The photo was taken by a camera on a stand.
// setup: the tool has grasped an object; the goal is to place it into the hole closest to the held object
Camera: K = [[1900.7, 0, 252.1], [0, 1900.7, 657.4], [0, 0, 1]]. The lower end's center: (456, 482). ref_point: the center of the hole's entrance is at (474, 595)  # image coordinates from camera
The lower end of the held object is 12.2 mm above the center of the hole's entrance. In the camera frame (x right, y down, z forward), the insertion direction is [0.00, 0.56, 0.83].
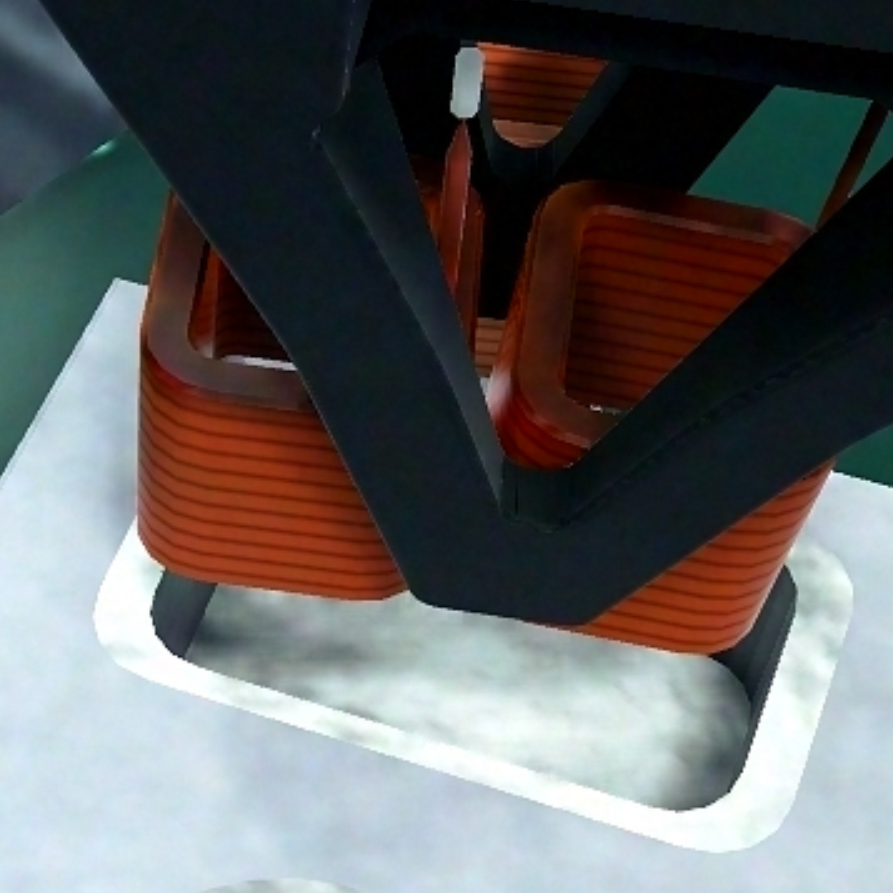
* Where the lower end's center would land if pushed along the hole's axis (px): (443, 567)
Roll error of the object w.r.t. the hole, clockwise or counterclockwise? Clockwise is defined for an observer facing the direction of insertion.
Counterclockwise
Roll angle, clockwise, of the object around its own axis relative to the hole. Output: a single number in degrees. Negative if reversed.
-13
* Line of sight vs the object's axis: 42°
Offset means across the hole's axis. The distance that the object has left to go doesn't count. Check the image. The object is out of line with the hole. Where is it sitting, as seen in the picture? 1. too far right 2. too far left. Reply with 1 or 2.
2
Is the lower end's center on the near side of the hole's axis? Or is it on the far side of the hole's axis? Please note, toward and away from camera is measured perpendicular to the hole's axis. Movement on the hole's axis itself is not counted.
Far side
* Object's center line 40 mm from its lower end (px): (547, 107)
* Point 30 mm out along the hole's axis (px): (512, 369)
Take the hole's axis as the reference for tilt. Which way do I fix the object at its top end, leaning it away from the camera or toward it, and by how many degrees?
Toward the camera, 2°
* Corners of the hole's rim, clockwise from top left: (249, 392), (809, 548), (736, 833), (125, 644)
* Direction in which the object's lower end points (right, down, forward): [-0.07, 0.58, 0.81]
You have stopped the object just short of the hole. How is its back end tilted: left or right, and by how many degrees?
Right, 4°
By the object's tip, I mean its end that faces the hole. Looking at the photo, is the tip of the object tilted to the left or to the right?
To the left.
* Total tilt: 4°
